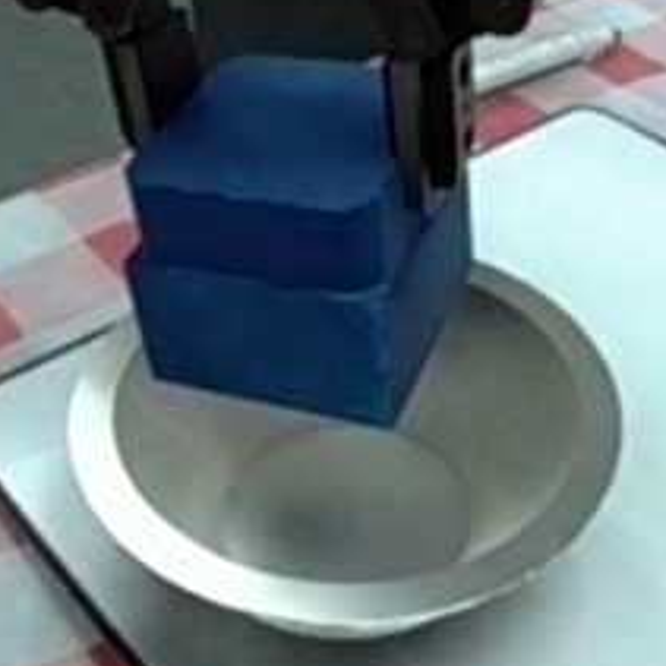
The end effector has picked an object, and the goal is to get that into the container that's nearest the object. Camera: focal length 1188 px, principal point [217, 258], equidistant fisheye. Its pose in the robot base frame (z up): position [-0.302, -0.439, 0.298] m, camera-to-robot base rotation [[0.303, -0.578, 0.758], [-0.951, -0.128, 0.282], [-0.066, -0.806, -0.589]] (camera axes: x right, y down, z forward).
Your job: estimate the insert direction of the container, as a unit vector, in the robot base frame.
[0.00, 0.00, -1.00]
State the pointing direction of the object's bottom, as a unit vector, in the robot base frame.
[0.03, -0.10, -0.99]
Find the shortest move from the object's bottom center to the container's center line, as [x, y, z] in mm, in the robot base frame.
[-15.9, -10.9, 0.0]
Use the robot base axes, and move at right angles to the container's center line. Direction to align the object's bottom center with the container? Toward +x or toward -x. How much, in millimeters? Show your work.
Move to the right ≈ 6.9 mm, along [0.24, -0.97, 0.00]
Move further from the camera ≈ -18.0 mm, along [0.97, 0.24, 0.00]
x: 6.9 × 0.24 + -18.0 × 0.97 = -15.8 mm
Final answer: 15.8 mm -x
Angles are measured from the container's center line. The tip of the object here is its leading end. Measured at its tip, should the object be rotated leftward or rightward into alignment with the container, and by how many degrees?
Leftward, 6°
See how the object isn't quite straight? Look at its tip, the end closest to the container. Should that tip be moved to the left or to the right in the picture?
Left
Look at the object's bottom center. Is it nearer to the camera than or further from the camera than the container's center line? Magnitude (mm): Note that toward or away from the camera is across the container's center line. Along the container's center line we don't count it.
18.0 mm further
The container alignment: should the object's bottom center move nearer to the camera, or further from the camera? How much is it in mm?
18.0 mm nearer
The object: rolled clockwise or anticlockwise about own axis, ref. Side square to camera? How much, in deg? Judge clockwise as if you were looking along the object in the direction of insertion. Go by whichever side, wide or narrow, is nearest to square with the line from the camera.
28° clockwise
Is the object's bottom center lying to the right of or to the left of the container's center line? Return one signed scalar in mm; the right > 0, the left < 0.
-6.9
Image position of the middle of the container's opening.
[346, 398]
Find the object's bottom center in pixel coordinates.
[318, 323]
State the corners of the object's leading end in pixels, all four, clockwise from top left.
[257, 233], [475, 266], [394, 434], [149, 382]
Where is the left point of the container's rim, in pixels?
[113, 398]
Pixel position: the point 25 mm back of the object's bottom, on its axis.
[306, 243]
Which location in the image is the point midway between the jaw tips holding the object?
[296, 167]
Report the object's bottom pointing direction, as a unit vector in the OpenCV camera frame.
[0.17, 0.80, 0.58]
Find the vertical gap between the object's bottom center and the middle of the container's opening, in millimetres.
9.1
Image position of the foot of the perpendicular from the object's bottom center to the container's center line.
[346, 370]
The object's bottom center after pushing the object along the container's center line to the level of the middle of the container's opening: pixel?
[319, 350]
